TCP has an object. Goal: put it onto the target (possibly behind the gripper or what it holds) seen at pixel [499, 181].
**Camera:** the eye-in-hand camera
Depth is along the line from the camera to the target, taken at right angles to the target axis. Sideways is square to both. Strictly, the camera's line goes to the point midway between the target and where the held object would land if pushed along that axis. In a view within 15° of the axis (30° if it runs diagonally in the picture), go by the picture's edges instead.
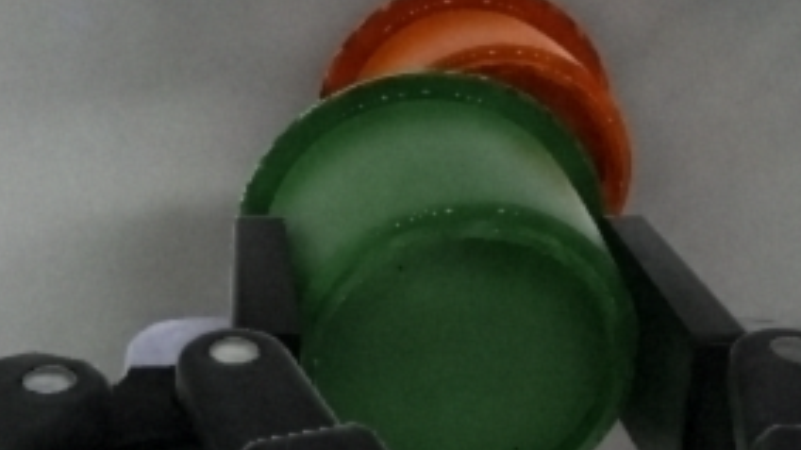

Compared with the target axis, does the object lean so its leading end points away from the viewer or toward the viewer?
toward

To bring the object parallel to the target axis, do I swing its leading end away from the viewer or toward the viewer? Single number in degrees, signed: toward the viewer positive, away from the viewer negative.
-4

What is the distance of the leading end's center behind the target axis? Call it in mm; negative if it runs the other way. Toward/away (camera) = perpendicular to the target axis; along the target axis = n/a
1

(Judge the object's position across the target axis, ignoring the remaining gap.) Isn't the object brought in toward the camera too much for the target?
No

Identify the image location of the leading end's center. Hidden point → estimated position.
(418,243)

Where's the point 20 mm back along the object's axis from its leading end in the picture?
(441,308)

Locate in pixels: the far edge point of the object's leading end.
(492,384)

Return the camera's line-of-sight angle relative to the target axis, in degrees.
21

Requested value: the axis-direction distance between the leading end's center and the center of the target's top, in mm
5

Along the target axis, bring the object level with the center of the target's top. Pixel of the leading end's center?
(414,232)

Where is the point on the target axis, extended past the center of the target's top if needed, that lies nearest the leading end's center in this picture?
(505,191)

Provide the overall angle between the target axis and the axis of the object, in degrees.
5
